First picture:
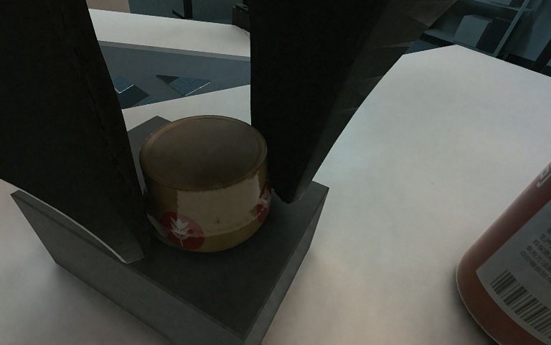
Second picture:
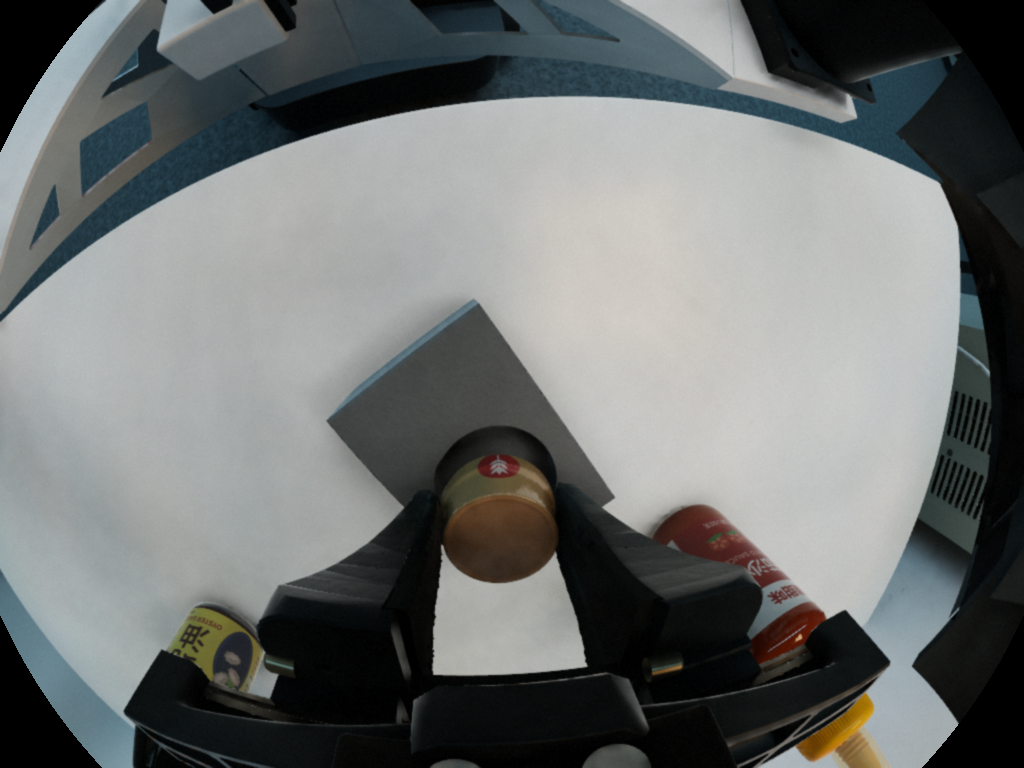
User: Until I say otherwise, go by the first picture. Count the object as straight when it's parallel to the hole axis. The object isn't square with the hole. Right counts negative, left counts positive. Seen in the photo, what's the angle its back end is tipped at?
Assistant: 3.0°
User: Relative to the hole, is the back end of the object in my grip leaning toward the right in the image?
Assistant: No
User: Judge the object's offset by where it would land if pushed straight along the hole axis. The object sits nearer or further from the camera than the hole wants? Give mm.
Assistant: Nearer, 5 mm.
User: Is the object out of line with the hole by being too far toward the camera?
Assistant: Yes
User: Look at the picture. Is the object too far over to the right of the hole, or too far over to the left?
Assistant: right
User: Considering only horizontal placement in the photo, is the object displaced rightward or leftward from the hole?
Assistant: It's displaced rightward.
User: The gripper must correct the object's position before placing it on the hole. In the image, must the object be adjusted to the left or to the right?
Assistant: To the left
